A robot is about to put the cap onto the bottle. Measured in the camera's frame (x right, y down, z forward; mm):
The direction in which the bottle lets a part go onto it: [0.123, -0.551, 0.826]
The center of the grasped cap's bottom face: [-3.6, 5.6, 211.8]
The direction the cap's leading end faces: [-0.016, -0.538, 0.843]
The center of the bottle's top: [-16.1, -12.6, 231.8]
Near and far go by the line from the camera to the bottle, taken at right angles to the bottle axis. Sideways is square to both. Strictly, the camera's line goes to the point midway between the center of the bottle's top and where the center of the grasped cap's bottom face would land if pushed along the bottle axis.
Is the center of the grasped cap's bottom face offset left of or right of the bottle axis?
Right

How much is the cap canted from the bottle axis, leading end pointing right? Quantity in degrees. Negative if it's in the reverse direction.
-7

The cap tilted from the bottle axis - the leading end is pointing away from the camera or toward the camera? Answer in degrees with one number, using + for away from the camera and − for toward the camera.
3
